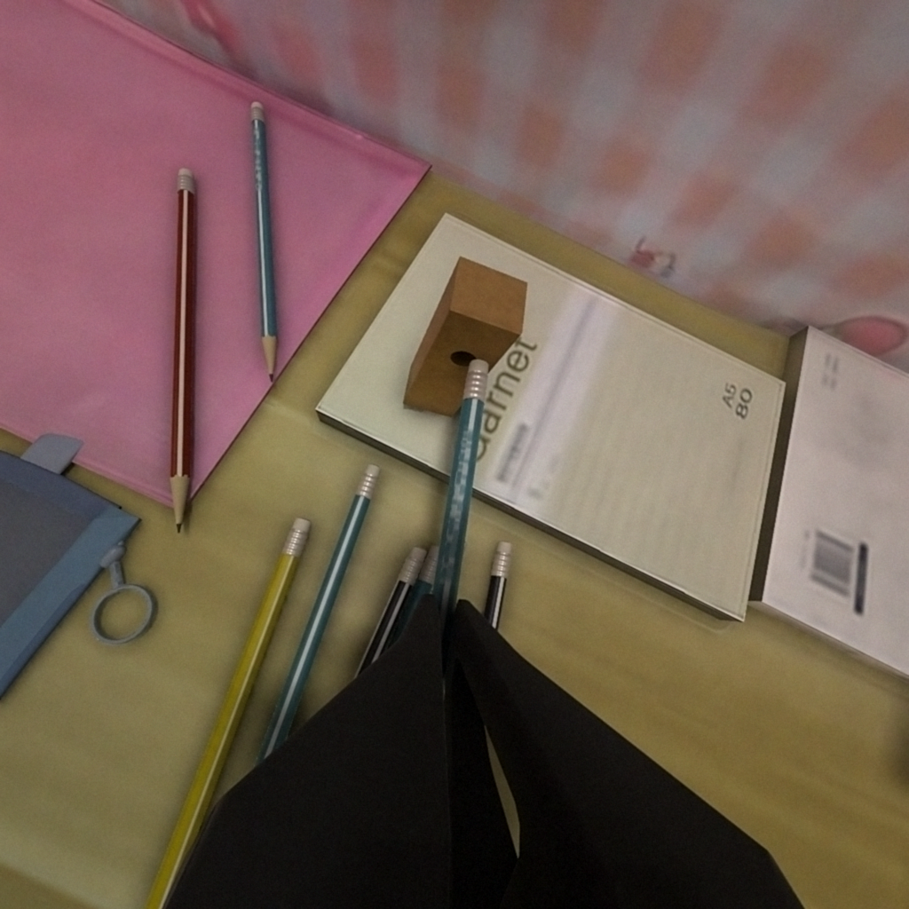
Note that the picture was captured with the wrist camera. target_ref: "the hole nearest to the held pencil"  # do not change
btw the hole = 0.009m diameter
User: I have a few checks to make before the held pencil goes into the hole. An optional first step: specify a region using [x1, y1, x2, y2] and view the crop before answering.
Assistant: [410, 330, 530, 450]
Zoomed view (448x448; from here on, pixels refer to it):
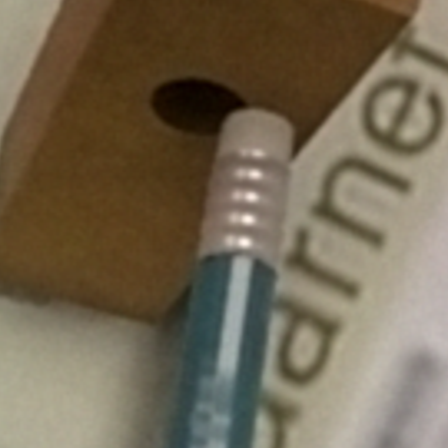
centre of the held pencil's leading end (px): (258, 124)
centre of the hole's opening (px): (199, 107)
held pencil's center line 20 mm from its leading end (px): (229, 322)
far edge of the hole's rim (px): (195, 134)
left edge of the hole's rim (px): (149, 99)
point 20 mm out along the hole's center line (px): (166, 304)
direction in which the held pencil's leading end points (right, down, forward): [0.15, -0.93, 0.34]
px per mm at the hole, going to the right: 11.0
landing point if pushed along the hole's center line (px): (259, 120)
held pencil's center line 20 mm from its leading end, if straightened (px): (229, 322)
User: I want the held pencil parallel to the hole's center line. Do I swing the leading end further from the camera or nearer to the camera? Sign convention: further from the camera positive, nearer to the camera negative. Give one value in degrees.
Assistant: 0
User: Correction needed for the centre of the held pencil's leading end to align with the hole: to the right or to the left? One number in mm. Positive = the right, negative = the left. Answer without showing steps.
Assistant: -6
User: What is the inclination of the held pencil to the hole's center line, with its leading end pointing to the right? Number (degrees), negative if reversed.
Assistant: 0
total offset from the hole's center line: 6 mm
